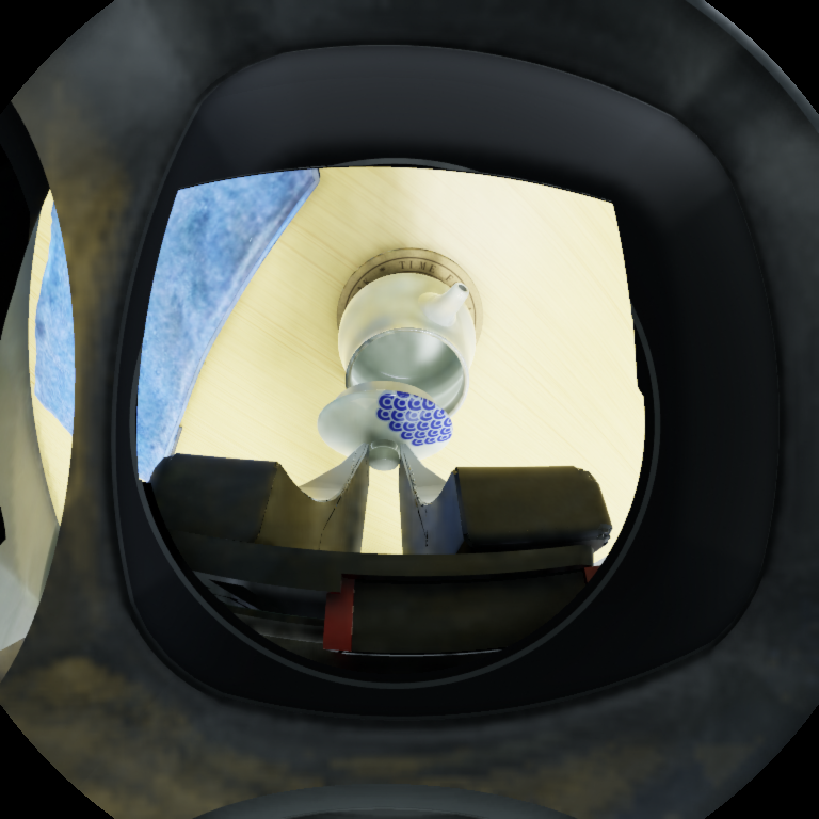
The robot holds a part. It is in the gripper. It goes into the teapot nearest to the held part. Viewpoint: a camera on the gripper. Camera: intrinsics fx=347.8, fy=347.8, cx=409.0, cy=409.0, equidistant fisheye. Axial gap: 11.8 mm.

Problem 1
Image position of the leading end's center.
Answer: [385, 413]

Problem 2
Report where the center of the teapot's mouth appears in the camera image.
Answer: [407, 385]

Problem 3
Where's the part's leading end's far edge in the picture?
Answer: [386, 439]

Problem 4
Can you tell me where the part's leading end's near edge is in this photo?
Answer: [385, 378]

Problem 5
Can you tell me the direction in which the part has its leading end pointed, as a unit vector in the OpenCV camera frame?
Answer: [0.00, -0.82, 0.58]

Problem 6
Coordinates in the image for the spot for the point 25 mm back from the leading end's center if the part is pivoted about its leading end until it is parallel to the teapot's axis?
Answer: [383, 448]

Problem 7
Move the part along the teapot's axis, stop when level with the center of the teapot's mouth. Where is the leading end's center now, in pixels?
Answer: [386, 399]

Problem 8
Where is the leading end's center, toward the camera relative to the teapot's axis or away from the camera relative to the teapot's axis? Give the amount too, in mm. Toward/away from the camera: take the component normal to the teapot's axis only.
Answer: Away, 8.5 mm

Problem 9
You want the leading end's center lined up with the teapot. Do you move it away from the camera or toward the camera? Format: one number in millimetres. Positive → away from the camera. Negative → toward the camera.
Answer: -8.5

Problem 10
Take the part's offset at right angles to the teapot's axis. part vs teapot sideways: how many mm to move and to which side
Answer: 10.2 mm, right

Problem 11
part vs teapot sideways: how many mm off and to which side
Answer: 10.2 mm, left

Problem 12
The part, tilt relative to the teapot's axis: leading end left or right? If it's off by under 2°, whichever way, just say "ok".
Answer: ok

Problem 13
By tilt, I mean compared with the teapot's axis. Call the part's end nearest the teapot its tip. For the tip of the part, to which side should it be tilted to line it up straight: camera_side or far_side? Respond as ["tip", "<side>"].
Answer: ["tip", "far_side"]
